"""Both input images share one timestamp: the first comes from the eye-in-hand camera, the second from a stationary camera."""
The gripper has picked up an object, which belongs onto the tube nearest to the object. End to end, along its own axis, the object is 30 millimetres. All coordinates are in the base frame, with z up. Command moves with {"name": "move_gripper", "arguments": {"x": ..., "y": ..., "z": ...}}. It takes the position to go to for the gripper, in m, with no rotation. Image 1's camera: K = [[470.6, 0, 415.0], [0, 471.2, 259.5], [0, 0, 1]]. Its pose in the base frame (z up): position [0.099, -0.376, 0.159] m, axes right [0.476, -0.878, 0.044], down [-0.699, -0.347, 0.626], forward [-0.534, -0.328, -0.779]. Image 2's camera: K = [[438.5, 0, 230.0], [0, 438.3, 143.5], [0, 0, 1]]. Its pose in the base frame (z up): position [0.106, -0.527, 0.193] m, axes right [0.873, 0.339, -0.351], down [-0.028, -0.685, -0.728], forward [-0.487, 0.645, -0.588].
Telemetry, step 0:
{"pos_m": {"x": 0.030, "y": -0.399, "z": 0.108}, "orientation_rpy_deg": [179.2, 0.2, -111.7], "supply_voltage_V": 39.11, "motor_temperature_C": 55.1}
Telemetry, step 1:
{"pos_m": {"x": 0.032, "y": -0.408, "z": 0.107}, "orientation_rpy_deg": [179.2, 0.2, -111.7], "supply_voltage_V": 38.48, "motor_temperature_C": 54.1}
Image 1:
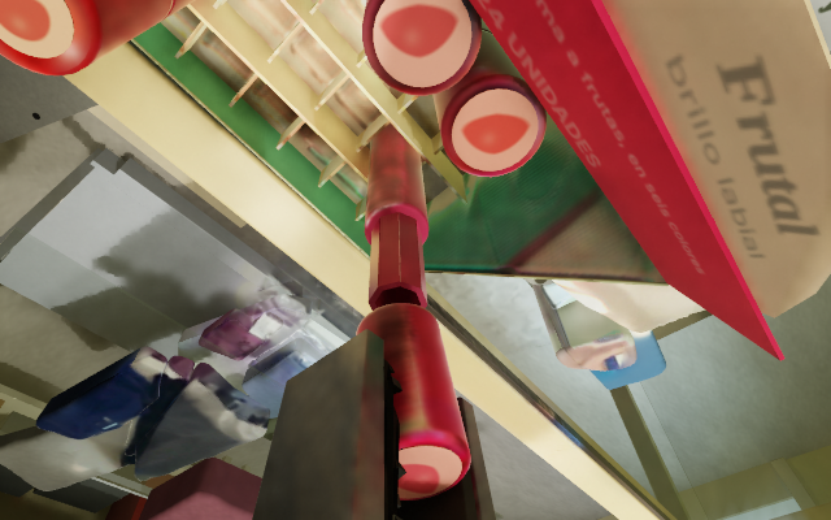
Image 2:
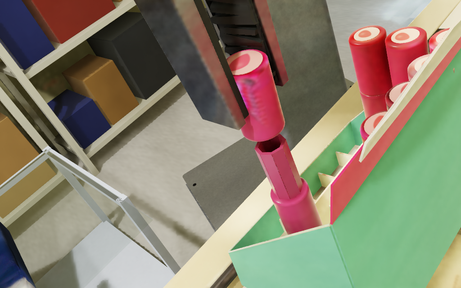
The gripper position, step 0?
{"x": 0.030, "y": -0.399, "z": 0.108}
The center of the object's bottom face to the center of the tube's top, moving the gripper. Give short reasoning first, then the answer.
Now at {"x": 0.032, "y": -0.408, "z": 0.107}
Move by {"x": 0.000, "y": 0.000, "z": -0.009}
x: 0.032 + 0.000 = 0.032
y: -0.408 + 0.000 = -0.408
z: 0.107 - 0.009 = 0.098
So: {"name": "move_gripper", "arguments": {"x": 0.032, "y": -0.408, "z": 0.098}}
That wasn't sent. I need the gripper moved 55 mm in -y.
{"name": "move_gripper", "arguments": {"x": 0.032, "y": -0.463, "z": 0.107}}
